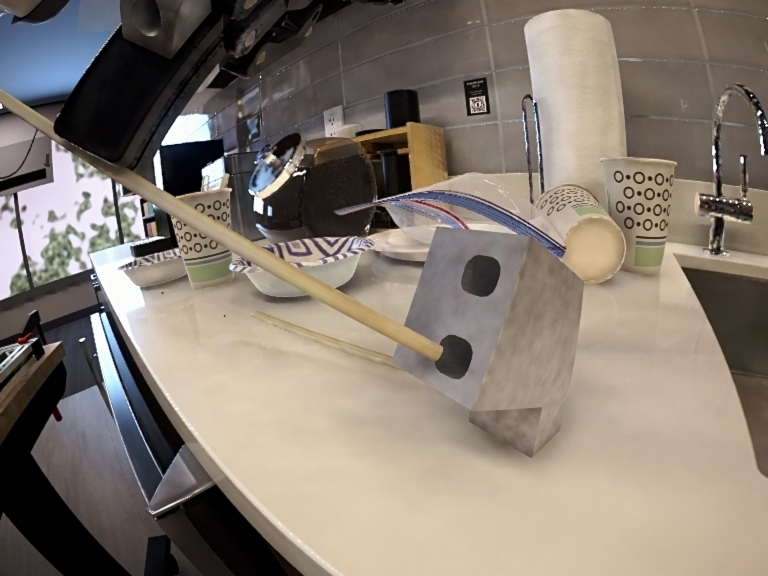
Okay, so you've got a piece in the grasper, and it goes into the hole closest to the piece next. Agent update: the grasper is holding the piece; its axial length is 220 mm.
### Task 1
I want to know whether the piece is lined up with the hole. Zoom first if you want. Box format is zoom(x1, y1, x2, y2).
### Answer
zoom(350, 270, 500, 420)
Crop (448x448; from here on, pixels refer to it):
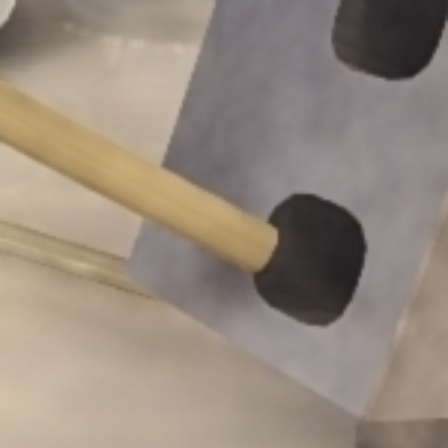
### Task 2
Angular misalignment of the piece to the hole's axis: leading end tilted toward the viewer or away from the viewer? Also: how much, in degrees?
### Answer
toward, 13°
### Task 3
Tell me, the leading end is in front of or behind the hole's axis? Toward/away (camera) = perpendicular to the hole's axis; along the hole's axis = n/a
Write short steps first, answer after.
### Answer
Leading end at (256, 247), hole at (307, 260)
Gap along the axis ≈ 2.4 mm
Pushed straight in, it lands at (275, 250)
Its miss has a component of 32.6 px away from the viewer
Scale that way ≈ 9.18 px/mm
Offset = 32.6 / 9.18 = 3.6 mm
Final answer: behind
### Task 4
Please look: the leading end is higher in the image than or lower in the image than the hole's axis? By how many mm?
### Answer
higher, 0.4 mm
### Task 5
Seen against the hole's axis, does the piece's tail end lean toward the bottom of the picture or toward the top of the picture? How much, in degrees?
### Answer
up, 15°
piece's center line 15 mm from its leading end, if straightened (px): (119, 221)
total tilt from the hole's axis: 19°
